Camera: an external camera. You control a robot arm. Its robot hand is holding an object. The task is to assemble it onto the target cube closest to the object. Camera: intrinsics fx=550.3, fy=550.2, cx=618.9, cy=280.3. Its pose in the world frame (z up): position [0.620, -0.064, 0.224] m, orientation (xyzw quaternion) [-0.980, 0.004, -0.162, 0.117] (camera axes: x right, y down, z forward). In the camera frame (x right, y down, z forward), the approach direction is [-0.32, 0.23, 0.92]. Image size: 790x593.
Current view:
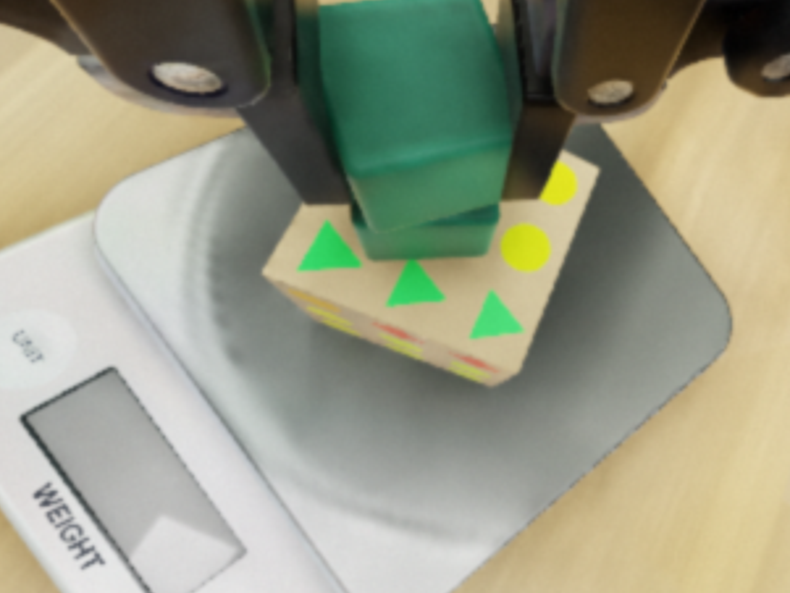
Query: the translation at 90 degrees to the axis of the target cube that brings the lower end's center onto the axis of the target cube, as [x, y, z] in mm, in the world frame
[-0.1, 0.0, 0.0]
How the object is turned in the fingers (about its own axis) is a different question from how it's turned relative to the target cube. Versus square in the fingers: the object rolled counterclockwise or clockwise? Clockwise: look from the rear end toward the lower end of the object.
counterclockwise
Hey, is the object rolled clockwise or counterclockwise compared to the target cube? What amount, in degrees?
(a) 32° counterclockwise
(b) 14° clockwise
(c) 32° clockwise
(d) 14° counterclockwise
d
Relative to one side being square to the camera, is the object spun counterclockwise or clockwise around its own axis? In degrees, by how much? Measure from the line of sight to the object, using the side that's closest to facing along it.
12° counterclockwise
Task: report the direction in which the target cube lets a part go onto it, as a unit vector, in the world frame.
[0.00, 0.00, -1.00]
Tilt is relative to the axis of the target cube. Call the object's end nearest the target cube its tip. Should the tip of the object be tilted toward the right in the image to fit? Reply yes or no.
no
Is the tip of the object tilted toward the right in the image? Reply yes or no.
yes
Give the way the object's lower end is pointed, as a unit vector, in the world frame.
[0.04, 0.00, -1.00]
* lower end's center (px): [425, 154]
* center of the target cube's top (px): [424, 155]
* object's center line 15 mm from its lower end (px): [420, 111]
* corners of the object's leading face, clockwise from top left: [328, 105], [471, 79], [516, 200], [373, 238]
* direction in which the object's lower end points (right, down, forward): [-0.28, 0.24, 0.93]
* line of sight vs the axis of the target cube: 25°
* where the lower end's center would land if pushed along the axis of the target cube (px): [425, 155]
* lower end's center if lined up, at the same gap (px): [424, 154]
